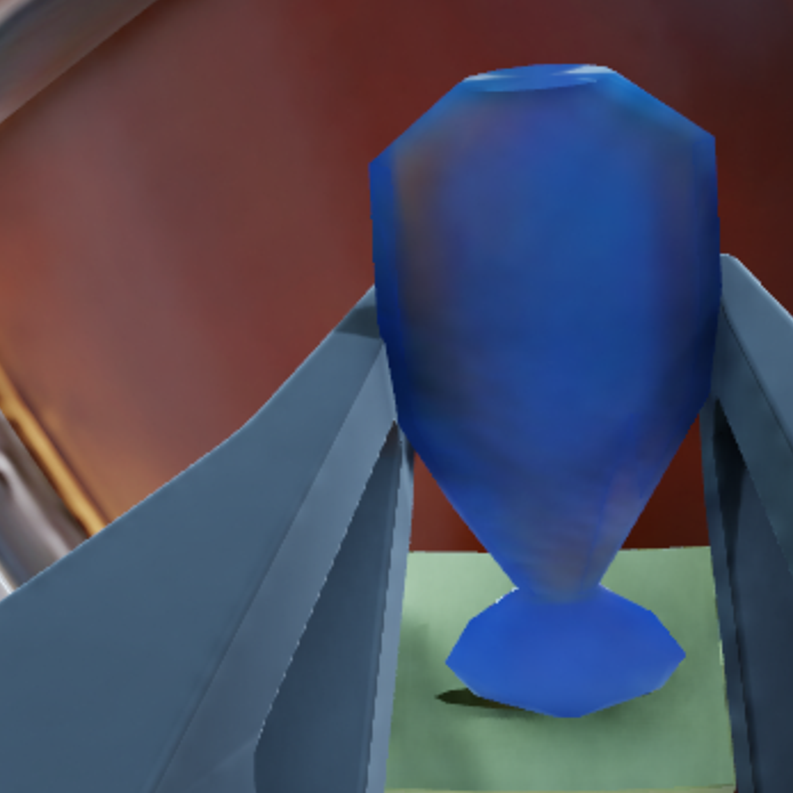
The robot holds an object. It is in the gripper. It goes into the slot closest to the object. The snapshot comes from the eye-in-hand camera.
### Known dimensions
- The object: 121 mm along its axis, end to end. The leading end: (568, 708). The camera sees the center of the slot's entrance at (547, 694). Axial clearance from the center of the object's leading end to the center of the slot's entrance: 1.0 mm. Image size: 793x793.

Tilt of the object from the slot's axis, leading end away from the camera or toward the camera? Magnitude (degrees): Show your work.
If it were straight, the object would be seen about 22° from end-on
It's seen about 21° from end-on
Its back end leans 22 - 21 = 1° toward the camera, so its leading end points away from the camera
Final answer: 1 degree away
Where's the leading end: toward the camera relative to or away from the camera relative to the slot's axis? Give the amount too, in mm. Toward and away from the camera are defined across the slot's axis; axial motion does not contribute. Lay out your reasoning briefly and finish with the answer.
Leading end at (568, 708), slot at (547, 694)
Gap along the axis ≈ 1.0 mm
Pushed straight in, it lands at (568, 711)
Its miss has a component of 17.9 px toward the camera
Scale that way ≈ 5.57 px/mm
Offset = 17.9 / 5.57 = 3.2 mm
Final answer: 3.2 mm toward
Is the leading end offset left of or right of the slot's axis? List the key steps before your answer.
Leading end at (568, 708), slot at (547, 694)
Gap along the axis ≈ 1.0 mm
Pushed straight in, it lands at (568, 711)
Its miss has a component of 19.7 px right
Scale that way ≈ 6.46 px/mm
Offset = 19.7 / 6.46 = 3.0 mm
Final answer: right
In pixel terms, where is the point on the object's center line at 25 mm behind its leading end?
(565, 647)
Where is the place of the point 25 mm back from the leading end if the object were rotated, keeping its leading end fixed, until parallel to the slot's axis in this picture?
(564, 642)
